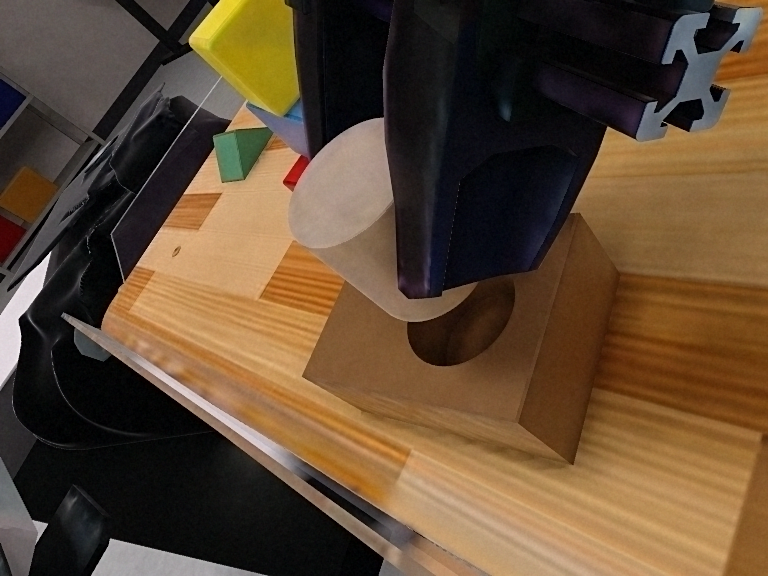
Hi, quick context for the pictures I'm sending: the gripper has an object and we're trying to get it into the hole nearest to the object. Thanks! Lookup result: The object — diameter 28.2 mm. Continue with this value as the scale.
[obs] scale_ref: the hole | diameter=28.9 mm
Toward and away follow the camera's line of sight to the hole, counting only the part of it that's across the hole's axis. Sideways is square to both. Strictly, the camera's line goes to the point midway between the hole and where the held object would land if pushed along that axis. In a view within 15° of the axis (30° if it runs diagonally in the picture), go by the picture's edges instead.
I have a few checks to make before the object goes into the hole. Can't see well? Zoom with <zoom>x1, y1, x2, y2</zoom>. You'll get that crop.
<zoom>260, 80, 630, 450</zoom>
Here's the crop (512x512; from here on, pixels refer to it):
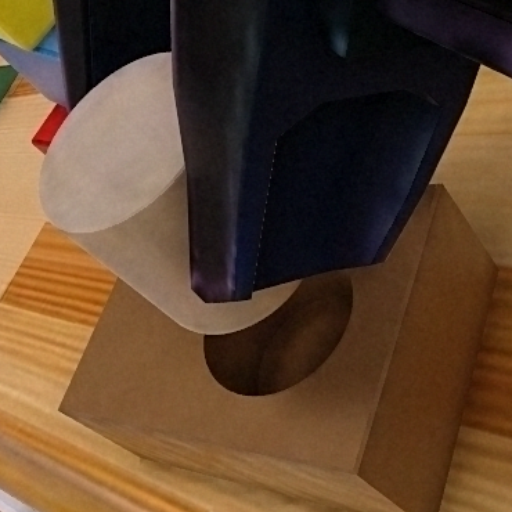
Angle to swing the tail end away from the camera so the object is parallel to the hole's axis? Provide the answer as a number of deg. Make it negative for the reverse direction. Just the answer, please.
5.4
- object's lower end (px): (236, 253)
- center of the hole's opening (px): (273, 316)
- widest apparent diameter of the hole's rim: 173 px
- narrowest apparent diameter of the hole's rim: 124 px
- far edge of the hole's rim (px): (232, 277)
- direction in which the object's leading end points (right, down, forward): [0.56, 0.46, 0.69]
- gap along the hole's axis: 15.0 mm
